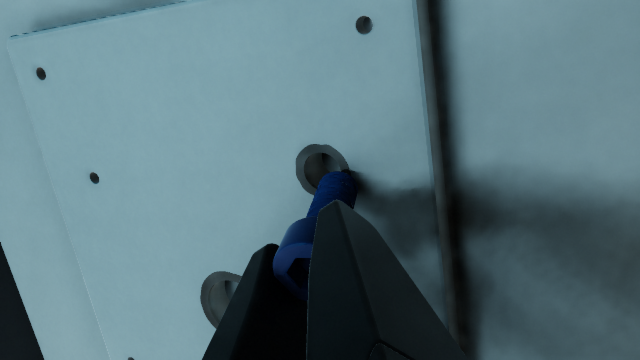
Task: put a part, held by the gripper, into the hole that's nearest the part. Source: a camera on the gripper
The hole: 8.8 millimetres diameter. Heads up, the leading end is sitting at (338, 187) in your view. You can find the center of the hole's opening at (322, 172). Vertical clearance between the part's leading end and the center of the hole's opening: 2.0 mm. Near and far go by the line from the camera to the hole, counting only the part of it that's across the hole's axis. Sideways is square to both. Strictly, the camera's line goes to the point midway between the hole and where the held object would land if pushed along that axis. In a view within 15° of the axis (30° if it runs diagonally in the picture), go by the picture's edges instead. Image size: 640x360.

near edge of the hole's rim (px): (335, 159)
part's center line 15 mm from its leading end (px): (324, 227)
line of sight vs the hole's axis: 31 degrees
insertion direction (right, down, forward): [0.40, -0.34, 0.85]
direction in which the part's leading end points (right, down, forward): [0.21, -0.48, 0.85]
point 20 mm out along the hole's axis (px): (278, 207)
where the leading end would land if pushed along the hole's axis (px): (342, 184)
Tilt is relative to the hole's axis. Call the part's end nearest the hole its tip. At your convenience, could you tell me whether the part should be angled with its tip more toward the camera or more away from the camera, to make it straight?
Toward
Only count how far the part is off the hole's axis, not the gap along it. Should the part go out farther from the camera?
Yes
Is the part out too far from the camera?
No
